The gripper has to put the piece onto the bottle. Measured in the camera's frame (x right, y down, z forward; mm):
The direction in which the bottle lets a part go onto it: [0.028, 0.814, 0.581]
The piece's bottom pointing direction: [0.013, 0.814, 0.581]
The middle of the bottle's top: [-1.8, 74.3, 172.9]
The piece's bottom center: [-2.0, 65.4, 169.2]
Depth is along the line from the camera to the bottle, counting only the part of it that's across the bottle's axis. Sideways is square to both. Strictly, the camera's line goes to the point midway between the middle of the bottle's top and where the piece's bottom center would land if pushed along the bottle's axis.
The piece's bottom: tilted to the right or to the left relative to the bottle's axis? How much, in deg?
1 deg left
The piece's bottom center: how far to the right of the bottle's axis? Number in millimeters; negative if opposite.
0.2
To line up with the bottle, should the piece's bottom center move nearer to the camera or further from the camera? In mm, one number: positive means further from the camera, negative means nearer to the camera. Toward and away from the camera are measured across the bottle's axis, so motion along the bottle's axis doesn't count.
-2.1
